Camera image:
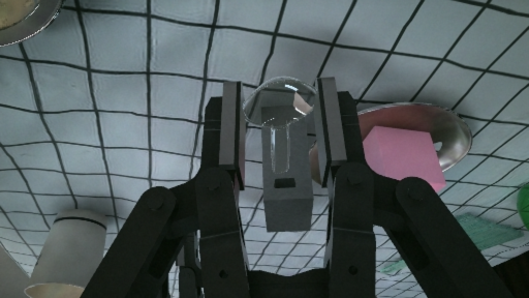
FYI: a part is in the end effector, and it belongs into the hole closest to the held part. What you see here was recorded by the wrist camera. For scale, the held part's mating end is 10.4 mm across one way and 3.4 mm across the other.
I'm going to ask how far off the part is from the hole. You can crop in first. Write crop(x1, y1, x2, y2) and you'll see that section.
crop(210, 110, 320, 220)
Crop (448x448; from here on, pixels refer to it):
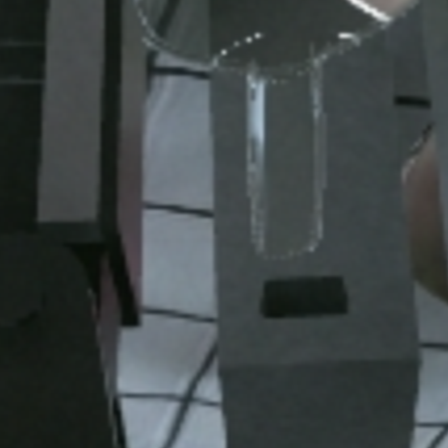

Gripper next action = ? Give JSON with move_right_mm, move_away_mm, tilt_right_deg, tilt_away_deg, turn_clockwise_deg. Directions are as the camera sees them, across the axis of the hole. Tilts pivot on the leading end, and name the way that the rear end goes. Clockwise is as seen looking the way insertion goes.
{"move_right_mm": 2.6, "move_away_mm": -5.8, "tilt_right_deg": 0, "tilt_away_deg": 15, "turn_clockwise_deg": 8}
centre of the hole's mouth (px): [304, 297]
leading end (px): [286, 249]
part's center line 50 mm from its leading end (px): [285, 148]
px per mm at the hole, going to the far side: 5.4
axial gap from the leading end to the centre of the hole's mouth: 5.5 mm
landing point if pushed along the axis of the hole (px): [287, 266]
